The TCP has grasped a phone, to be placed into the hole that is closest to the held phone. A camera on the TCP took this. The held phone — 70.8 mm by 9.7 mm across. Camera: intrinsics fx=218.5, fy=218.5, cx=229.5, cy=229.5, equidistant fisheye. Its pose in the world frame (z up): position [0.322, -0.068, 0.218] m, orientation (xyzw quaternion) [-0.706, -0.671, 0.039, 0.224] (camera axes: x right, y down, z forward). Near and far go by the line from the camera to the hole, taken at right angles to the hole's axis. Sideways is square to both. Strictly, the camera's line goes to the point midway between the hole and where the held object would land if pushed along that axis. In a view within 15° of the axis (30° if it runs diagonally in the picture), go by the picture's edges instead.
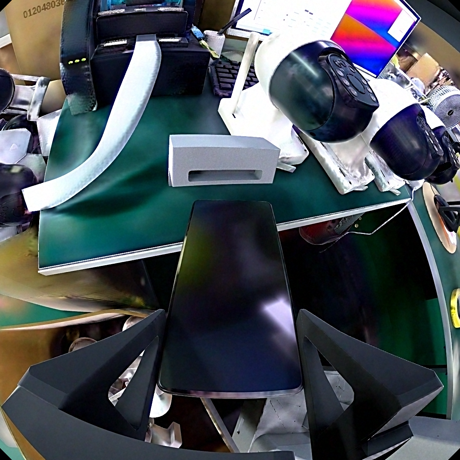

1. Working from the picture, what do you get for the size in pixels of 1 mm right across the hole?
1.1
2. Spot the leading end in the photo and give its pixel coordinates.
[232, 203]
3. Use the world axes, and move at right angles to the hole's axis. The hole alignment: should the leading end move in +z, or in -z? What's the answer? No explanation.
+z
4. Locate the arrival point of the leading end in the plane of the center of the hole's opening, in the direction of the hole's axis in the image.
[227, 194]
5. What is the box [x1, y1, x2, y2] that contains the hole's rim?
[188, 169, 263, 181]
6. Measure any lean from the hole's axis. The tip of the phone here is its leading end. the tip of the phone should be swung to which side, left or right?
left
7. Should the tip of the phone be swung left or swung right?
It should be swung left.
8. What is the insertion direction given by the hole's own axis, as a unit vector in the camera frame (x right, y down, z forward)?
[-0.31, -0.62, 0.72]
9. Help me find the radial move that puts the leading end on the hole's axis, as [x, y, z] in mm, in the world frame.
[-10.2, -3.4, 18.8]
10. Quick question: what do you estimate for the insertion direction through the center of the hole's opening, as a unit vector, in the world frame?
[-0.87, -0.11, -0.49]
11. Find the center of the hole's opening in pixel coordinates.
[227, 175]
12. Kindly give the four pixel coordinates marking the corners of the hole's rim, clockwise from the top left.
[188, 170], [263, 169], [260, 179], [188, 181]
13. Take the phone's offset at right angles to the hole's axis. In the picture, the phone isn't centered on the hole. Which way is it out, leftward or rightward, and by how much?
Leftward, 10 mm
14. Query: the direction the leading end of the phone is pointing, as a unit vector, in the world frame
[-0.87, 0.21, -0.44]
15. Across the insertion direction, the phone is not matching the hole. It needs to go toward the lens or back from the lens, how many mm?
Toward the lens, 19 mm.
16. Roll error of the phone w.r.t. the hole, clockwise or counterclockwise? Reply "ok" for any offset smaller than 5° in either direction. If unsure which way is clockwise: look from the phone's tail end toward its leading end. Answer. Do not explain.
Counterclockwise
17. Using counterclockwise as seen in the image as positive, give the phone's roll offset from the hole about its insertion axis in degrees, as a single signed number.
6.2
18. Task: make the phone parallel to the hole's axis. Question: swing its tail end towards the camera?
No
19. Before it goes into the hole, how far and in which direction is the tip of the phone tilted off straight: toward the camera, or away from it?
9.3° away from the camera
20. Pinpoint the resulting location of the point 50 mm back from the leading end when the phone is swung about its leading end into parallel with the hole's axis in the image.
[253, 239]
